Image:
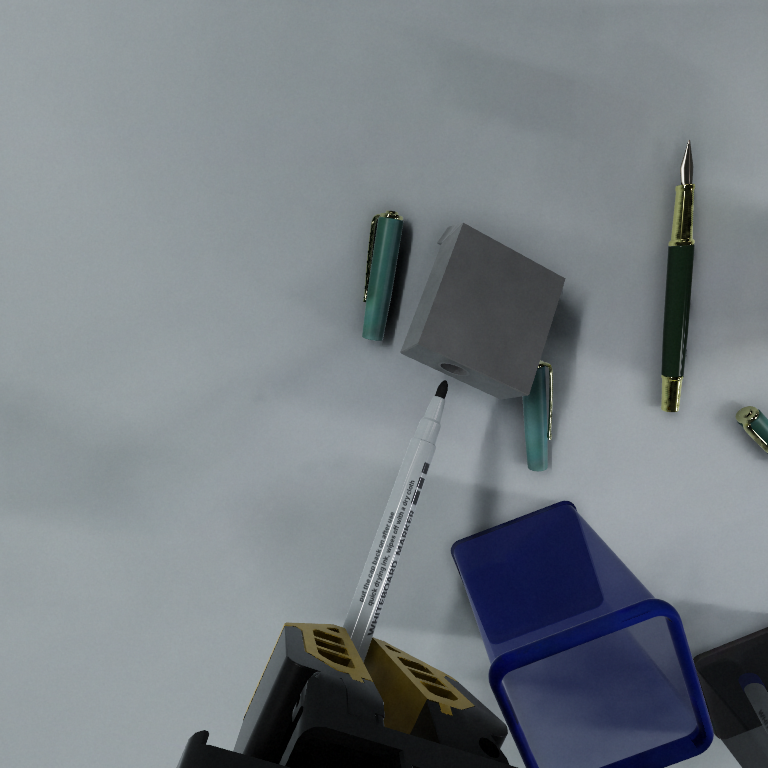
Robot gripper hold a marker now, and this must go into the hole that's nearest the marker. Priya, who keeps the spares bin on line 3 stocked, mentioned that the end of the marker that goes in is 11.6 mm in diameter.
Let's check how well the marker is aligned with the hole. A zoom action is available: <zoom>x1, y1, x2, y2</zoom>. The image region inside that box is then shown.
<zoom>370, 320, 530, 480</zoom>
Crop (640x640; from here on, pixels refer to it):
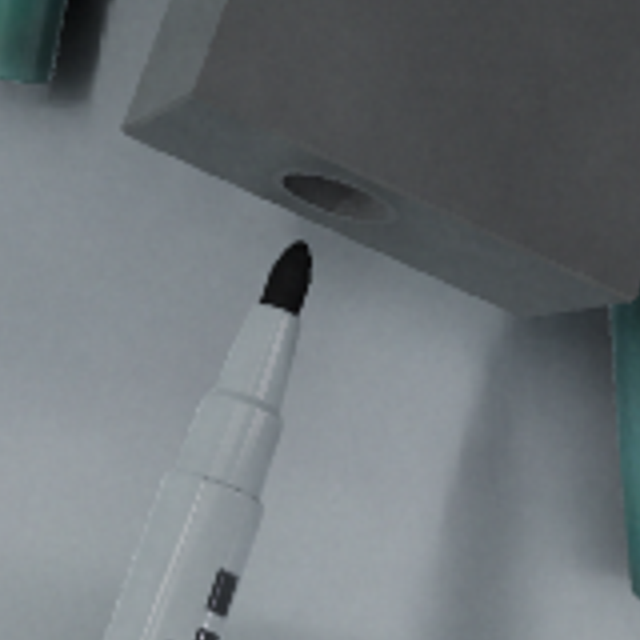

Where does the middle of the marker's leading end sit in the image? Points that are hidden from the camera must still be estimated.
(302, 242)

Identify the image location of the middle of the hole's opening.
(335, 197)

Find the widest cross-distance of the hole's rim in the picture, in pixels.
111 px

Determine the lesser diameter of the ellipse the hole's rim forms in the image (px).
31 px

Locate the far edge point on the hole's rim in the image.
(329, 212)

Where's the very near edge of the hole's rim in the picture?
(340, 182)

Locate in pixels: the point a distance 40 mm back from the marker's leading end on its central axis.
(181, 586)

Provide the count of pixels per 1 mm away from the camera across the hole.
2.6

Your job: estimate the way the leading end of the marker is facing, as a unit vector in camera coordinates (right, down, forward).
[0.35, -0.91, 0.23]

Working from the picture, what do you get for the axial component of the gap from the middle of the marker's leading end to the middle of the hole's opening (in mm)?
6.1 mm

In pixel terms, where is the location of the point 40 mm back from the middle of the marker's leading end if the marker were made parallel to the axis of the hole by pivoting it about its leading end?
(180, 586)

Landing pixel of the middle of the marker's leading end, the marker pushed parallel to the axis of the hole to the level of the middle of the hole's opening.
(320, 192)

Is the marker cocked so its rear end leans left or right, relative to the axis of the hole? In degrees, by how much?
right, 0.2°

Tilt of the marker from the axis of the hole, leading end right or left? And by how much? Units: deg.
left, 0.2°

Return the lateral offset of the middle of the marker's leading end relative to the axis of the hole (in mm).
1.7 mm
